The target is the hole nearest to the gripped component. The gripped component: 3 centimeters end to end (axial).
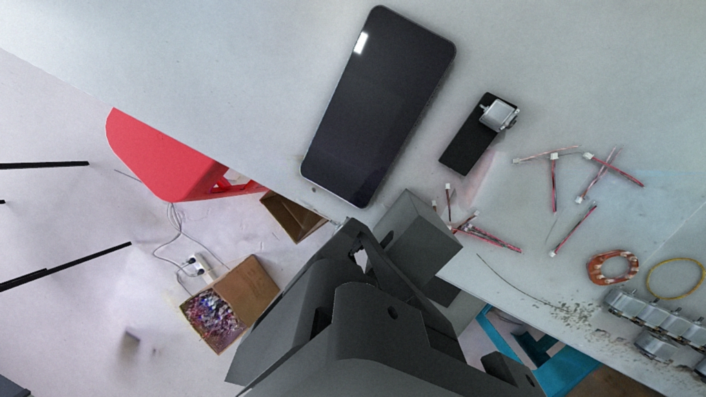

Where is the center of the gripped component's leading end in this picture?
(364, 245)

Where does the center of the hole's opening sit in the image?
(383, 243)

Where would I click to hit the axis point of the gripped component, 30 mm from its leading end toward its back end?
(330, 221)

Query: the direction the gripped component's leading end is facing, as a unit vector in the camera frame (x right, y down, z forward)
[0.79, 0.60, 0.12]

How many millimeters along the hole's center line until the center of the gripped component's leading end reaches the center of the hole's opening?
10.2 mm

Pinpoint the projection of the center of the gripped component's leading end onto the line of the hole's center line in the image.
(372, 234)

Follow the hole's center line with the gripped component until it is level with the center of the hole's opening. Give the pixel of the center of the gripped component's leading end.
(376, 254)

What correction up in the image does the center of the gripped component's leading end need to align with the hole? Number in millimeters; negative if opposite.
9.3

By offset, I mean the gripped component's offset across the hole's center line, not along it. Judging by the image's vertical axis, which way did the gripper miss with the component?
Down

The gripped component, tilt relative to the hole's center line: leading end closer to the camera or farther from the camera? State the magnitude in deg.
Farther, 7°

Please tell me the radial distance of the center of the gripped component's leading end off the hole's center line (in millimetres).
9.3 mm
